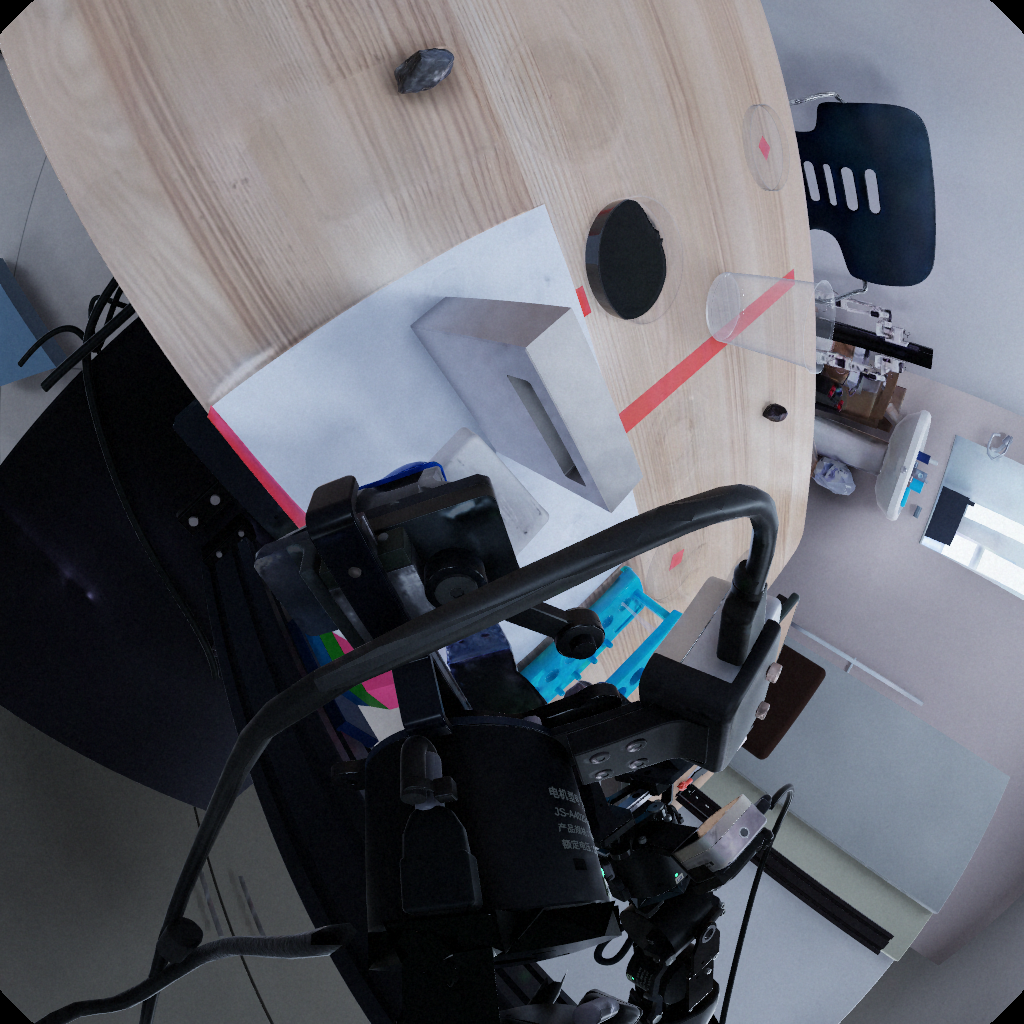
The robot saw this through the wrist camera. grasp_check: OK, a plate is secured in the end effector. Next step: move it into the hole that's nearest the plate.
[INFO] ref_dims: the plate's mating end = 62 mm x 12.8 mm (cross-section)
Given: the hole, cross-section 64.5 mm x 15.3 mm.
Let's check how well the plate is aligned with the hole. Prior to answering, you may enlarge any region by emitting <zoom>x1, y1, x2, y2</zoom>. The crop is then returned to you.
<zoom>440, 290, 650, 500</zoom>
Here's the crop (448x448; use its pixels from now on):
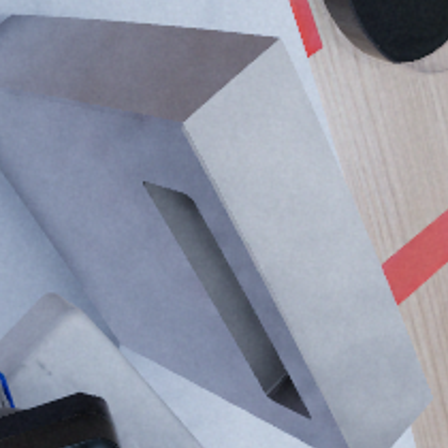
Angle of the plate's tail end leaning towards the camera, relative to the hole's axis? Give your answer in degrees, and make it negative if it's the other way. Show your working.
If it were straight, the plate would be seen about 77° from end-on
It's seen about 83° from end-on
Its tail end leans 83 - 77 = 6° further from the camera, so its leading end points nearer to the camera
Answer: -6
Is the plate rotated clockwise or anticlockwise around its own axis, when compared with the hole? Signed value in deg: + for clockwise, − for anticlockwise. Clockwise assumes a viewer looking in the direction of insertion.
-4
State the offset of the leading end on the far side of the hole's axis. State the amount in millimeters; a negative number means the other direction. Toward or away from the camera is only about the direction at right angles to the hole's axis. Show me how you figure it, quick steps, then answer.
Leading end at (153, 391), hole at (234, 308)
Gap along the axis ≈ 21.1 mm
Pushed straight in, it lands at (221, 321)
Its miss has a component of 18.1 px further from the camera
Scale that way ≈ 1.59 px/mm
Offset = 18.1 / 1.59 = 11.4 mm
Answer: 11.4
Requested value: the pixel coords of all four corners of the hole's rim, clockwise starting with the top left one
(140, 179), (190, 195), (314, 422), (267, 398)
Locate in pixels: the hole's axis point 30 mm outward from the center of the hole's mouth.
(130, 413)
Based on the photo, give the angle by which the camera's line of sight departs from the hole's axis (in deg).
70 deg
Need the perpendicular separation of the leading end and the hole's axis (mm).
11.4 mm
